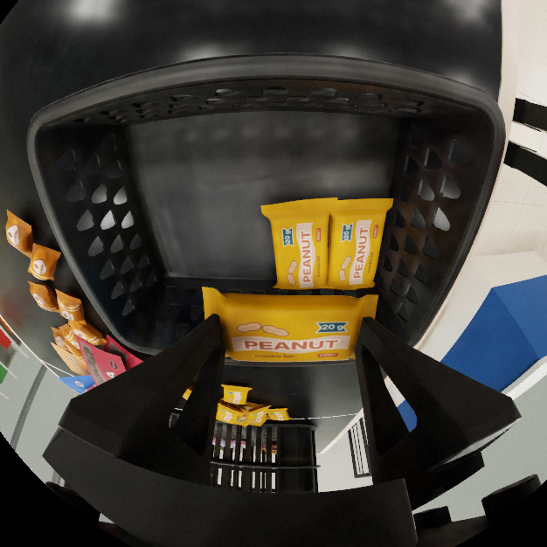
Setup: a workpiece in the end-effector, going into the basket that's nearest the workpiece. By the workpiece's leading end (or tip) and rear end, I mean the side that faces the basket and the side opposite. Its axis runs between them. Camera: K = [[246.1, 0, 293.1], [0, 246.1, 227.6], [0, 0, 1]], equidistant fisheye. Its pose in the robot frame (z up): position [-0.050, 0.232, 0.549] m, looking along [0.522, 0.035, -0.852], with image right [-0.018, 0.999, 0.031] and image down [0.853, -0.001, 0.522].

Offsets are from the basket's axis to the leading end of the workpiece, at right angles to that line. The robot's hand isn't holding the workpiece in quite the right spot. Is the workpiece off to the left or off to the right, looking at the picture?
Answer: It's off to the right.
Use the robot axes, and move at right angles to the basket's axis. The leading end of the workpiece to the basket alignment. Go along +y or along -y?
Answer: -y
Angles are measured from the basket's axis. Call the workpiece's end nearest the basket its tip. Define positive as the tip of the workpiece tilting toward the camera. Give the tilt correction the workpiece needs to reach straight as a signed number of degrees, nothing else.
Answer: 9.7
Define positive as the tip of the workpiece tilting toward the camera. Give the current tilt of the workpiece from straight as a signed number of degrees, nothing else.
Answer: -9.7
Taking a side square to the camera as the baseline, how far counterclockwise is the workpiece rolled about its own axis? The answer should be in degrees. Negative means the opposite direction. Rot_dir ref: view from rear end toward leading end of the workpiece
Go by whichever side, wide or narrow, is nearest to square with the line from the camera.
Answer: -2.1
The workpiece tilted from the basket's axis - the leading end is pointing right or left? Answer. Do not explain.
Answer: right
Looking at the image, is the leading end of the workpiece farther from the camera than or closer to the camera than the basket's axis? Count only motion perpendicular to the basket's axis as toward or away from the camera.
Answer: farther
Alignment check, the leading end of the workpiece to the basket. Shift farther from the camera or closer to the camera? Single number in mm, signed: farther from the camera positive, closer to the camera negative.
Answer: -21.7
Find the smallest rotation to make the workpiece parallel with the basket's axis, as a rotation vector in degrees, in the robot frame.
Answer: [-1, 10, 0]
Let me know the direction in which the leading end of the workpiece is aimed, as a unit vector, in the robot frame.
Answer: [0.17, 0.02, -0.99]
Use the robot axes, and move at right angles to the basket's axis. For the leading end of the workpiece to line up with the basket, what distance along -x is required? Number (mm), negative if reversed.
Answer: +23.4
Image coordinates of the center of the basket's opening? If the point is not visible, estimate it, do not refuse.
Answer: (244, 278)
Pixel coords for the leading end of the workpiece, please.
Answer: (290, 321)
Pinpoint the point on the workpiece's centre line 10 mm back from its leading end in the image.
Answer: (291, 337)
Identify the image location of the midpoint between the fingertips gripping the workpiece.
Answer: (290, 322)
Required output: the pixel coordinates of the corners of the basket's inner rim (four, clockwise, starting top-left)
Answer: (28, 131), (501, 115), (405, 352), (127, 346)
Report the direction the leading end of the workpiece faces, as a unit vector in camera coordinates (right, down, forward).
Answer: [-0.01, -0.37, 0.93]
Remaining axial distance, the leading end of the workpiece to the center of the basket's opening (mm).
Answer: 3.2 mm
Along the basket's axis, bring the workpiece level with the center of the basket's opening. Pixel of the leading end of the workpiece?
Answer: (290, 316)
